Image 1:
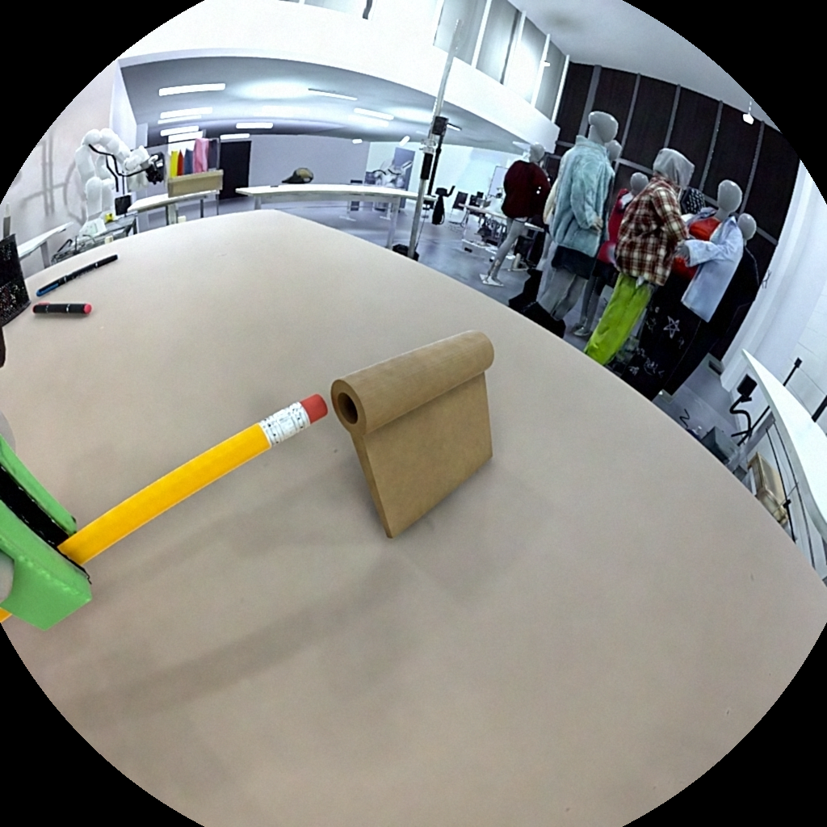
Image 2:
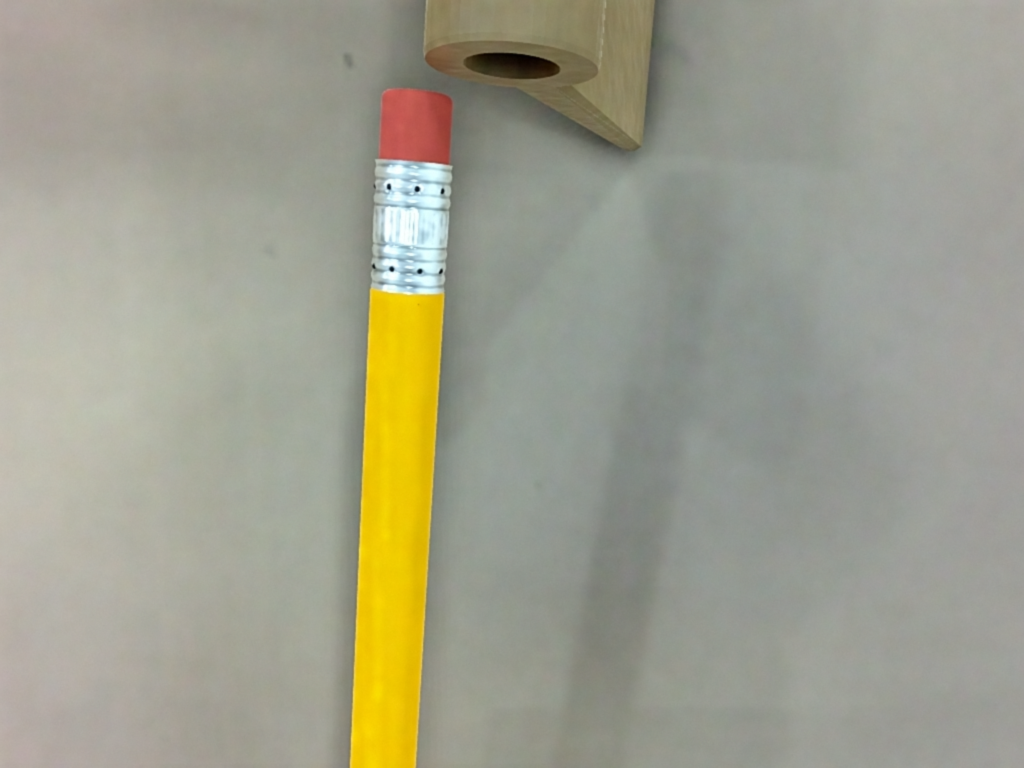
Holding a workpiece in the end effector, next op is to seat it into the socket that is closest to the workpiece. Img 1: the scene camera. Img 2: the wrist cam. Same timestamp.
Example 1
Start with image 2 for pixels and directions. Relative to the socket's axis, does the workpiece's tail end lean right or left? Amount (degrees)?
0°
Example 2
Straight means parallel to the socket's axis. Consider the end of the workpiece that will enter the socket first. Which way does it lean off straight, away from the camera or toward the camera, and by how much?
Toward the camera, 5°
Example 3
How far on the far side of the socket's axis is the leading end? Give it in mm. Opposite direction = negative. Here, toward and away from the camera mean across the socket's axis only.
2.7
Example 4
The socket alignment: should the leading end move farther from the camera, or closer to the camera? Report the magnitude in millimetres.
closer, 2.7 mm
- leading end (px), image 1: [322, 403]
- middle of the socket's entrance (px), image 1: [347, 408]
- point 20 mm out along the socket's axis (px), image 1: [278, 441]
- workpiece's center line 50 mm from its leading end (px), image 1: [160, 496]
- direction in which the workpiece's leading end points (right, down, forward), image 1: [0.71, -0.45, 0.54]
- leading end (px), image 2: [417, 93]
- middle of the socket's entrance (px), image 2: [511, 66]
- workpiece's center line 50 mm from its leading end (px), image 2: [392, 585]
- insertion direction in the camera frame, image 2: [0.07, -0.99, -0.13]
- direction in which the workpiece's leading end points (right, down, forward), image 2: [0.08, -0.97, -0.21]
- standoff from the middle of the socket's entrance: 2.5 mm
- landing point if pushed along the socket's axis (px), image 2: [419, 65]
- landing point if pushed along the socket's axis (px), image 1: [329, 400]
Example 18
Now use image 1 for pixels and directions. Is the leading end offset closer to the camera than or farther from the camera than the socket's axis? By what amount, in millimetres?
farther, 8.0 mm
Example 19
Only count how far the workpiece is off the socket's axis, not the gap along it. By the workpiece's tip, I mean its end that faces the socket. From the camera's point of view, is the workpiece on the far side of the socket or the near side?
The far side
